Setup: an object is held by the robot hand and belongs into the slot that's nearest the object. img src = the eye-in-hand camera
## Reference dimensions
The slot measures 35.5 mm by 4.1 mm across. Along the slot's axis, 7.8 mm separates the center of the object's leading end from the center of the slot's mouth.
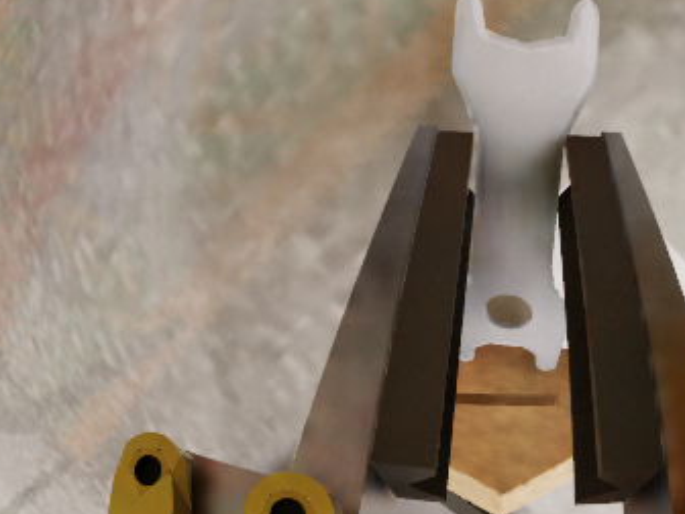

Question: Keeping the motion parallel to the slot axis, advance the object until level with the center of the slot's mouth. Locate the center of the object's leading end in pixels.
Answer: (503, 377)

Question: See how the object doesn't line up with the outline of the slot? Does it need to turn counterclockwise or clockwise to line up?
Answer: counterclockwise

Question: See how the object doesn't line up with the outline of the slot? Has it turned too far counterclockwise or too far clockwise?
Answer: clockwise

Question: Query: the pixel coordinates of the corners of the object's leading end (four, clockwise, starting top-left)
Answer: (460, 356), (551, 367), (550, 373), (459, 361)

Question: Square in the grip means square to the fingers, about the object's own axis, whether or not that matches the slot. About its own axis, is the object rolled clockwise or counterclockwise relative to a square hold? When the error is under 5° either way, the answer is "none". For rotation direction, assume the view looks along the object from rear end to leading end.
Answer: Clockwise

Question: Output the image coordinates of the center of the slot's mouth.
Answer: (503, 399)

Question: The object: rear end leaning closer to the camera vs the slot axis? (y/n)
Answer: No

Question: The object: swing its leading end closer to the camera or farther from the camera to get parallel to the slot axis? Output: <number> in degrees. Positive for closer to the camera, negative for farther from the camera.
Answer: -8.4

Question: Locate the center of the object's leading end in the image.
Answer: (504, 365)

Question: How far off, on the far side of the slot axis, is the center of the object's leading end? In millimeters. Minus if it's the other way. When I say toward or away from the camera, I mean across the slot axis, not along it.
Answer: 8.4

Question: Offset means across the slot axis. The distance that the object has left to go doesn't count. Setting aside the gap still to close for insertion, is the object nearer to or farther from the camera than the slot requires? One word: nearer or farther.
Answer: farther

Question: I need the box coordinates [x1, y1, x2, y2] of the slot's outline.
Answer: [445, 392, 558, 405]

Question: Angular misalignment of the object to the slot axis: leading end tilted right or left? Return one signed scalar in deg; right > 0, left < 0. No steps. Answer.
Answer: -0.6

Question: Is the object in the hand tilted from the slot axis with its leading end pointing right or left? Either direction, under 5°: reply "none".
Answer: none

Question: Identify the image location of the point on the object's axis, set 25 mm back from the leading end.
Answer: (508, 308)
